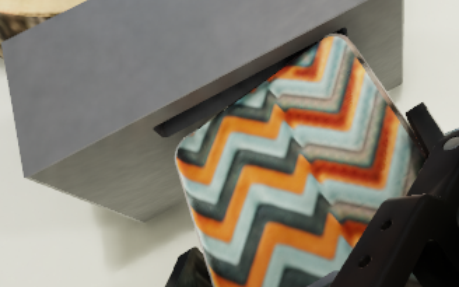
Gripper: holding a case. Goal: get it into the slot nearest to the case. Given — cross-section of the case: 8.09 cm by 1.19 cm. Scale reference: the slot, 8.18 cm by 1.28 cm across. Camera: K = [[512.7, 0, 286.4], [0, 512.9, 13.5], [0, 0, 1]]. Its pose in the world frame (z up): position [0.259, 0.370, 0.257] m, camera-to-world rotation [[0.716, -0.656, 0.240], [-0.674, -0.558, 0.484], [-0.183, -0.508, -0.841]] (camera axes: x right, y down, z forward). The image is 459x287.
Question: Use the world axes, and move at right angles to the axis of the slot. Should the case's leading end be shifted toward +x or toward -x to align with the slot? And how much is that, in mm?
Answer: +x, 0.1 mm

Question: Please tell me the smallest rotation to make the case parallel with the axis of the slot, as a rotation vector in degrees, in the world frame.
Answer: [7, -2, 0]

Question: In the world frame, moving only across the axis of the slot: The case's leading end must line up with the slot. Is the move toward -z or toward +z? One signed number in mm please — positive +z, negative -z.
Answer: 2.9

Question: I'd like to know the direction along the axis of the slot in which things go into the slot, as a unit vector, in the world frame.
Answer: [0.30, 0.95, 0.00]

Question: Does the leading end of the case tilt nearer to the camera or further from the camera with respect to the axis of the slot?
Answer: Further

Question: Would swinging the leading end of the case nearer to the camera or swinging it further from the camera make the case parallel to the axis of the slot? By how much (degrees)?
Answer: Nearer, 7°

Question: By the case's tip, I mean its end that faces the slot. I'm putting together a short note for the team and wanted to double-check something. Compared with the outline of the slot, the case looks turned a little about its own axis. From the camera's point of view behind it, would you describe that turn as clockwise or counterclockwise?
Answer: Counterclockwise

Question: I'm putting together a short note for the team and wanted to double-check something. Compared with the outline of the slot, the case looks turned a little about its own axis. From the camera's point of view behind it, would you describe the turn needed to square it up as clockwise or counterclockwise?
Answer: Clockwise

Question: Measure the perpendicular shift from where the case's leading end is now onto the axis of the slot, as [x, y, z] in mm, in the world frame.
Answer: [0.1, 0.0, 2.9]

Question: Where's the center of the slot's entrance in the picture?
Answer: [254, 83]

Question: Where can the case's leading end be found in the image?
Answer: [259, 92]

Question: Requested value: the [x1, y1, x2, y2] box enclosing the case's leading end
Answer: [174, 28, 343, 151]

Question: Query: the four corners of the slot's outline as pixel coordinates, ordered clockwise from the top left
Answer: [151, 128], [346, 26], [349, 41], [164, 139]

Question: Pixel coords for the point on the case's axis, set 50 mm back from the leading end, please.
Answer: [315, 209]

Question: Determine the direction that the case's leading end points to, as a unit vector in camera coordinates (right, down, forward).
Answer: [-0.40, -0.66, 0.64]

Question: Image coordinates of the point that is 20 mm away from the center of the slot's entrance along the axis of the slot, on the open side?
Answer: [276, 127]

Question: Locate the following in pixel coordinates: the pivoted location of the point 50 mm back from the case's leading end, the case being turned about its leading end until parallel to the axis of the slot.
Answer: [318, 214]

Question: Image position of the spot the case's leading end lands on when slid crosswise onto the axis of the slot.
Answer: [257, 89]

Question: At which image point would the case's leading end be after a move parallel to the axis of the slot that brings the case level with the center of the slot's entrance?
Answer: [256, 86]

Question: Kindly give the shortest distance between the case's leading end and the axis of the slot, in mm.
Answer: 2.9 mm
